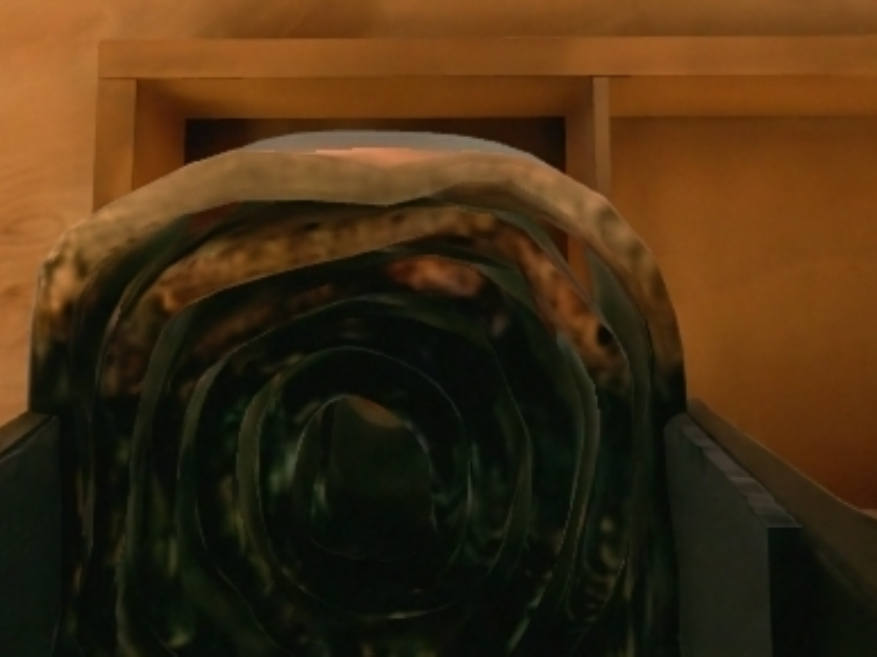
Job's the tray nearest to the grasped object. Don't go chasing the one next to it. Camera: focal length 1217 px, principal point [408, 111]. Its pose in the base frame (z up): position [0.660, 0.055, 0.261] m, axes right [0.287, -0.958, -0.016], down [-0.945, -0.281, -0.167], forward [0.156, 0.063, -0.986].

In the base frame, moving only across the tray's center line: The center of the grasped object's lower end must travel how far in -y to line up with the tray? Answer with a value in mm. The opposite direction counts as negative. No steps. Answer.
-7.5
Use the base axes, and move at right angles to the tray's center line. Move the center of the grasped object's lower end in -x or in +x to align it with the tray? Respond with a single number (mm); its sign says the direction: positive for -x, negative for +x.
-8.9
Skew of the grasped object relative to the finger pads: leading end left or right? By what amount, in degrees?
Right, 1°
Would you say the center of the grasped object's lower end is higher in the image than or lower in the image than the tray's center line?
Lower
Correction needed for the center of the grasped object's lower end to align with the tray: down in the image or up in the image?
Up
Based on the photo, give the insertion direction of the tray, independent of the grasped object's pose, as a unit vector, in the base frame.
[0.00, 0.00, -1.00]
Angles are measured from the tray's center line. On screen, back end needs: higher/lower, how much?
Higher, 13°
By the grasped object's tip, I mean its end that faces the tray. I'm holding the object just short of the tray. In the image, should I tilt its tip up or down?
Down
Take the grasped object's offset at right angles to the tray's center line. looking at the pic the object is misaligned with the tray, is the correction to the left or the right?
to the left
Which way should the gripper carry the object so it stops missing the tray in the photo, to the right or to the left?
It should carry it to the left.
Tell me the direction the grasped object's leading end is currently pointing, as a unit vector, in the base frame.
[0.21, 0.06, -0.98]
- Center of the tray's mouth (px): [363, 307]
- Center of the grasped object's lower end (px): [387, 373]
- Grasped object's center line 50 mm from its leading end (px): [370, 484]
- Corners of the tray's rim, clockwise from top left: [135, 77], [594, 74], [608, 553], [118, 553]
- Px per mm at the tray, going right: 5.8
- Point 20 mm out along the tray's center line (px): [356, 306]
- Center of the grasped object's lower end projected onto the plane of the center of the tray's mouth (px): [389, 370]
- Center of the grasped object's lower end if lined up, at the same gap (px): [359, 306]
